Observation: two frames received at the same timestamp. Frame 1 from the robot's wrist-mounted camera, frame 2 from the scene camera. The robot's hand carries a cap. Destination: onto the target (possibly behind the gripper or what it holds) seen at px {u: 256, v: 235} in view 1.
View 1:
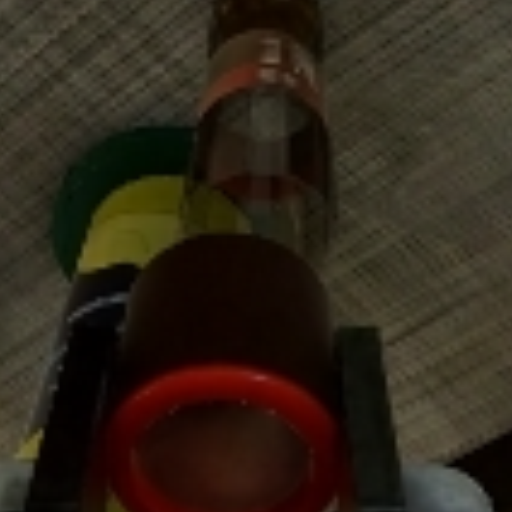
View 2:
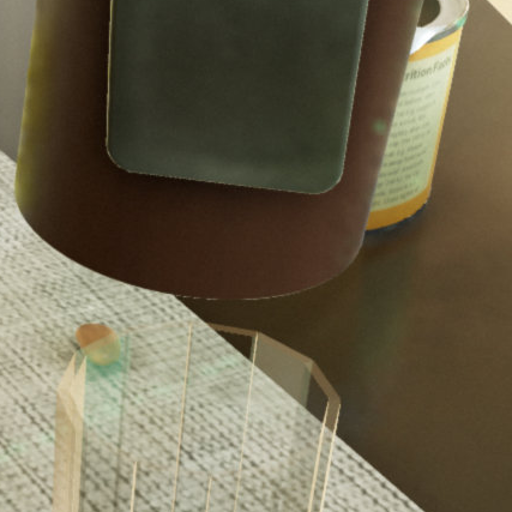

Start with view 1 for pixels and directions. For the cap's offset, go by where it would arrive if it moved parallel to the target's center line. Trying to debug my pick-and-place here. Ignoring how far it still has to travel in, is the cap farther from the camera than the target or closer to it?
Farther

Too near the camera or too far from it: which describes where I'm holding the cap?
Too far from it.

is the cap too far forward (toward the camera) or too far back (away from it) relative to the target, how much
too far back, 3.6 mm

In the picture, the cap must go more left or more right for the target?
More right

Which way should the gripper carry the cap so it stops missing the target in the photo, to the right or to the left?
It should carry it to the right.

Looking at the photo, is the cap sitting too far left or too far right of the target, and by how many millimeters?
Too far left, 4.0 mm

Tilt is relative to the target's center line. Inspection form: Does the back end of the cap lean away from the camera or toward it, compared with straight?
The back end leans 3° toward the camera.
